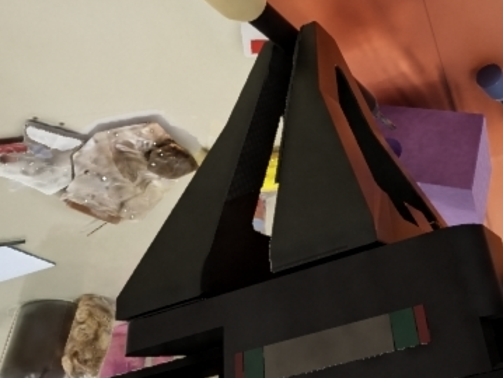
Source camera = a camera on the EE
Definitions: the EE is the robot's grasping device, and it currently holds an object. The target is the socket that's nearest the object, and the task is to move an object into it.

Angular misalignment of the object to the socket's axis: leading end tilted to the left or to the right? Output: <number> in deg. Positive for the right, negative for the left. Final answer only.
+14.1
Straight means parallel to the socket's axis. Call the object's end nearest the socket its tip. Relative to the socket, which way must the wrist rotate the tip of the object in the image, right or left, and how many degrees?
Left, 14.1 degrees
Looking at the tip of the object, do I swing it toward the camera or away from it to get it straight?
Toward
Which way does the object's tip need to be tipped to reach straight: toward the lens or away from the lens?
Toward the lens, by 5.8°.
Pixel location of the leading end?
(395, 130)
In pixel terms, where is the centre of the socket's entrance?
(387, 150)
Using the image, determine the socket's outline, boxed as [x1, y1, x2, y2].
[372, 137, 401, 164]
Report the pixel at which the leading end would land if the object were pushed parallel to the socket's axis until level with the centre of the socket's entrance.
(402, 147)
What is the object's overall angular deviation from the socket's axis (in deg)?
15.3°
